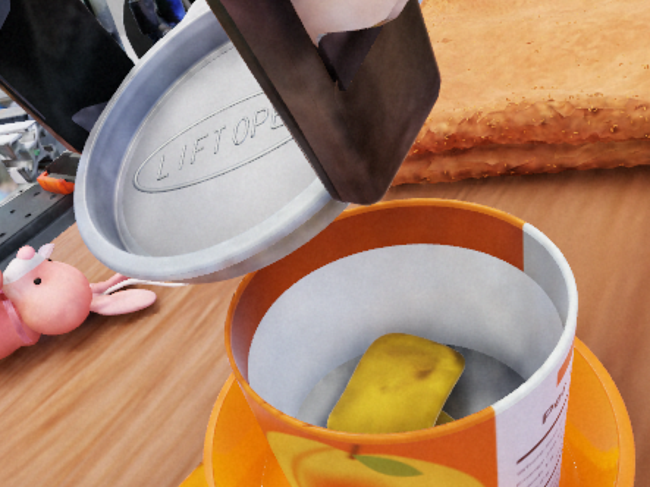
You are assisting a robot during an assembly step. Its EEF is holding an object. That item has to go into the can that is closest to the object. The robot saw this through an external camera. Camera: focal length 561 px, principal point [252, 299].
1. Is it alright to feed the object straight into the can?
No. Swing the object's top 13.5 degrees to the right and 16.1 degrees further from the camera, pivoting on its leading end. Move the object 0.017 m to the right and 0.017 m nearer to the camera. Then slide it straight in.
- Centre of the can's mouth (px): [382, 294]
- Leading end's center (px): [242, 142]
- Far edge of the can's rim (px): [350, 210]
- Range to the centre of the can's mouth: 10.9 cm
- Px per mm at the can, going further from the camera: 3.5
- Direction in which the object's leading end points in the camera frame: [0.48, 0.44, 0.75]
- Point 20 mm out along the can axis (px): [364, 207]
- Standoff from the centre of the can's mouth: 0.030 m
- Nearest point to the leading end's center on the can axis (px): [353, 153]
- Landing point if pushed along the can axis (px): [285, 266]
